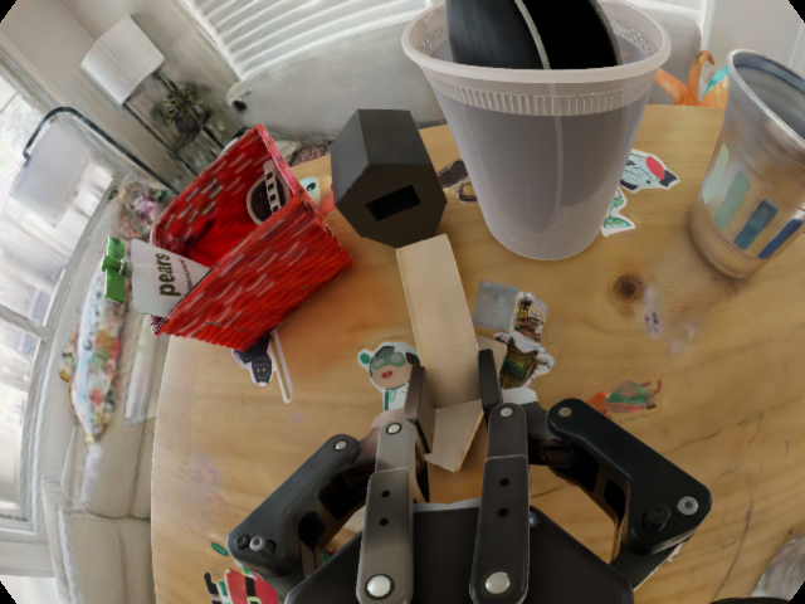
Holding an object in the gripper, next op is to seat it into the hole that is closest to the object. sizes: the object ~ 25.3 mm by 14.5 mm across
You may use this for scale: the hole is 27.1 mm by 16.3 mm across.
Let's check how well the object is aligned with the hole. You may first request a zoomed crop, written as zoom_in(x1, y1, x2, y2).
zoom_in(210, 40, 590, 420)
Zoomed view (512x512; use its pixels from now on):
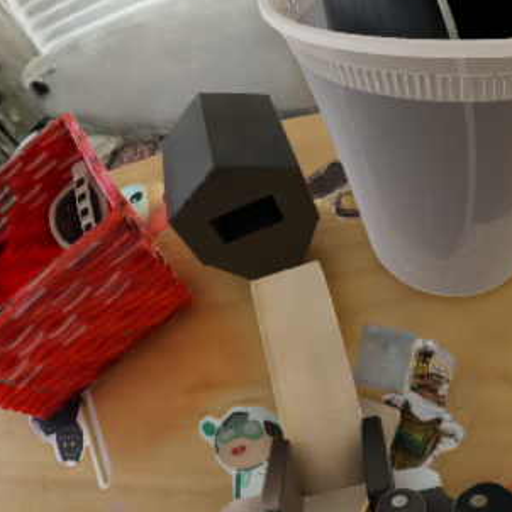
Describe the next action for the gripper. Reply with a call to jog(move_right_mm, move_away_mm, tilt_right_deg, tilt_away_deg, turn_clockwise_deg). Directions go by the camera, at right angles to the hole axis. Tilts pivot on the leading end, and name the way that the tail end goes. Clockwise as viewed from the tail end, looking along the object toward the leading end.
jog(-9.1, -1.8, 1, -12, -2)
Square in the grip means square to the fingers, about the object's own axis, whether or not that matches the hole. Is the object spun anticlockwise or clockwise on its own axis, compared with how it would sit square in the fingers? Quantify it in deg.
1° anticlockwise
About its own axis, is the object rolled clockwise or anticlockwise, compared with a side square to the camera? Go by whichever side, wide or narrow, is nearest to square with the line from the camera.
Anticlockwise
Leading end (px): (287, 278)
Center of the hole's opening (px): (247, 220)
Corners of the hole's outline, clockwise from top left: (208, 221), (271, 194), (284, 220), (224, 244)
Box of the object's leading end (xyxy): [248, 259, 324, 294]
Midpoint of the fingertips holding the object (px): (332, 450)
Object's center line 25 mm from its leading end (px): (304, 342)
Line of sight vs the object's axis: 66°
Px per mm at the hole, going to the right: 2.5
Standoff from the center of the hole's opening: 0.0316 m
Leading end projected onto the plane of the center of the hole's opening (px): (269, 217)
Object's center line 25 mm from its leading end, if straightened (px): (304, 336)
